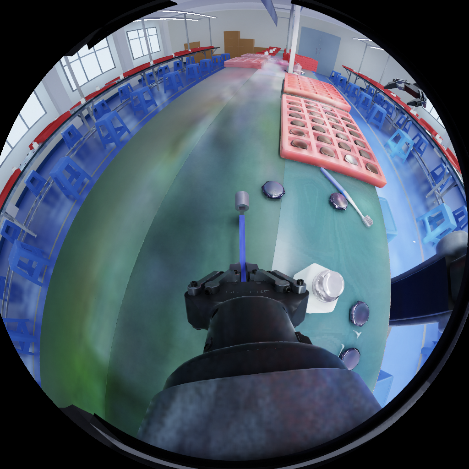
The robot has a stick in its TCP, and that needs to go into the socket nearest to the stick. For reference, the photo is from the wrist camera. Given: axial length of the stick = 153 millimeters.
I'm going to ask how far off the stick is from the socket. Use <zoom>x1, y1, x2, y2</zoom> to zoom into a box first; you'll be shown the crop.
<zoom>200, 180, 300, 280</zoom>
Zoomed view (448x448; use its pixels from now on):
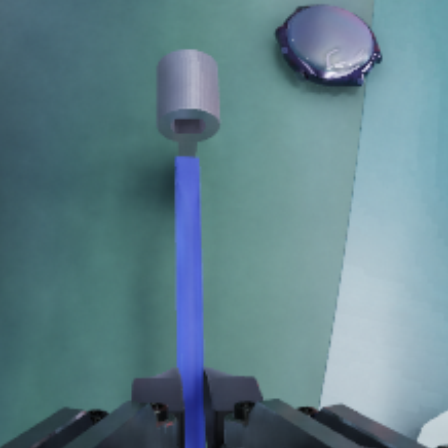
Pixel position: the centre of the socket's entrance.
(188, 126)
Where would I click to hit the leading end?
(187, 157)
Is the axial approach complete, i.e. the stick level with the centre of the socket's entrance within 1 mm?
no
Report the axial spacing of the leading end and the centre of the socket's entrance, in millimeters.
13 mm
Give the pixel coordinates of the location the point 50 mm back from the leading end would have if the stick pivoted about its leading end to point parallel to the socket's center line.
(189, 294)
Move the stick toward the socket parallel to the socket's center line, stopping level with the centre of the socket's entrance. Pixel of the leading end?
(186, 125)
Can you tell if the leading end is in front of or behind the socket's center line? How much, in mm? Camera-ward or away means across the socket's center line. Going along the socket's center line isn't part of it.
0 mm
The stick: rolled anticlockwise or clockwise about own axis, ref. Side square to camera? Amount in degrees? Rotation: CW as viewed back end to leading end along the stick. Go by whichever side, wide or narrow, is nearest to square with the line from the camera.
Can't tell exactly from this view: somewhere between 13° clockwise and 24° anticlockwise. A closer look or another angle would help.
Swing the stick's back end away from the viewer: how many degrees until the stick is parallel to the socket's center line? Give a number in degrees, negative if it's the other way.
0
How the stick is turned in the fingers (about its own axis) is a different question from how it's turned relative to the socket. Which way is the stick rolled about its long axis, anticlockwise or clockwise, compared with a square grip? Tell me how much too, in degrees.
Hard to tell from this view: probably between 13° clockwise and 24° anticlockwise. A closer look or another angle would help.
